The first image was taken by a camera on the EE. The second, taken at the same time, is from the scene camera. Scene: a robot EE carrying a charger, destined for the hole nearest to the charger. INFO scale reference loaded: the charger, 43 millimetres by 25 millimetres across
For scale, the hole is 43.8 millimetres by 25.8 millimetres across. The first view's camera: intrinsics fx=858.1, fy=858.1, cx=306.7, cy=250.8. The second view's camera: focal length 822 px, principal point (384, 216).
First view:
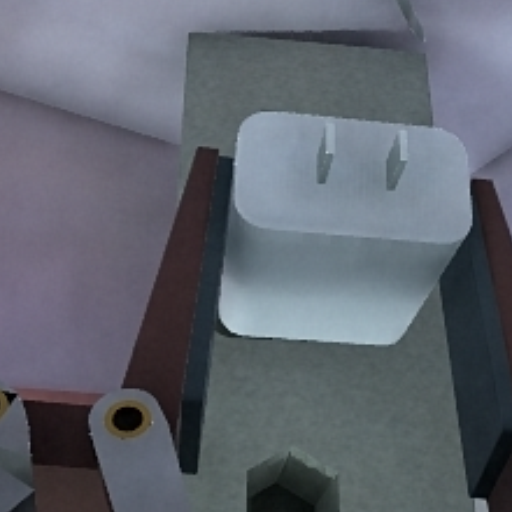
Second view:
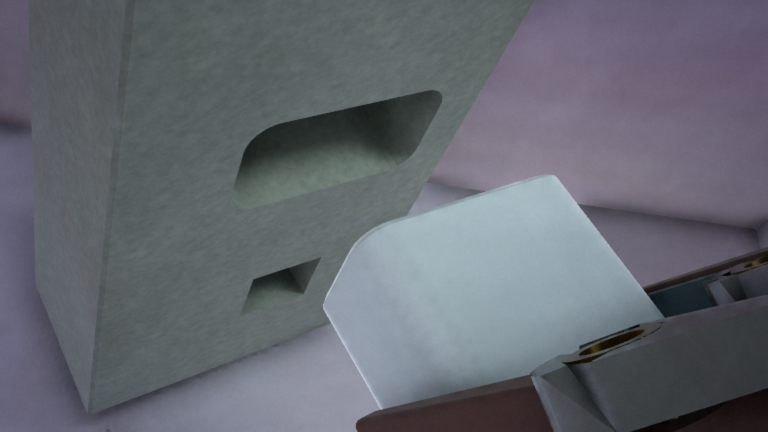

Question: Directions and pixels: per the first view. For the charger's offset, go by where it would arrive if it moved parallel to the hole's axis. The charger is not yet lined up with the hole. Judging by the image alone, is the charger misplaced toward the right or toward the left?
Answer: Toward the right
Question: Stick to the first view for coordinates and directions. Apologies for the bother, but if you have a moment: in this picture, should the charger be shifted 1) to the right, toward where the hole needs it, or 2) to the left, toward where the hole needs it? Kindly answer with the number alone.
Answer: 2
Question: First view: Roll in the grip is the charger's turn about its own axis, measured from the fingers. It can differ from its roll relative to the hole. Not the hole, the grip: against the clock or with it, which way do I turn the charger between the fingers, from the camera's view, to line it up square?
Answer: with
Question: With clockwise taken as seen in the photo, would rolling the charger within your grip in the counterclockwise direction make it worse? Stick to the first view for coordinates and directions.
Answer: Yes
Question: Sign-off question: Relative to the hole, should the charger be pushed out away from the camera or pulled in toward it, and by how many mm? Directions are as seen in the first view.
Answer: Out away from the camera, 13 mm
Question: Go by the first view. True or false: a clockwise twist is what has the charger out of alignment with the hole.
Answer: True
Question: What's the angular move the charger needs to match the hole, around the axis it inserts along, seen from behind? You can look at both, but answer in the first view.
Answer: 2 degrees counterclockwise
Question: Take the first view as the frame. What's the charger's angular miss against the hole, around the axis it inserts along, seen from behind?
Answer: 2 degrees clockwise
